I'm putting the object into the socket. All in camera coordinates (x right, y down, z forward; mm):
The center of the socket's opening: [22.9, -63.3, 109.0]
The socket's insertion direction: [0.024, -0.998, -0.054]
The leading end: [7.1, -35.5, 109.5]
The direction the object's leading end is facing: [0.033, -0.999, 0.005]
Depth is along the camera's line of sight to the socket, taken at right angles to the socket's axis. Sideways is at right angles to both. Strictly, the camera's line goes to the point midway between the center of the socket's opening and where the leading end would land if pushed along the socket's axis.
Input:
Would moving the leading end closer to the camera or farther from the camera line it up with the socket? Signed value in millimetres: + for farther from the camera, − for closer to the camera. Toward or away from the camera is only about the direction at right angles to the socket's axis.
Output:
+2.8
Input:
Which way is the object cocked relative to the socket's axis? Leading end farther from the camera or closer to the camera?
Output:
farther
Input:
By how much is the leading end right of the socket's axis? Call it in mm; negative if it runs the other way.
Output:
-14.8
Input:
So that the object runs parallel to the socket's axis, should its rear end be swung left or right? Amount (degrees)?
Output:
0 deg
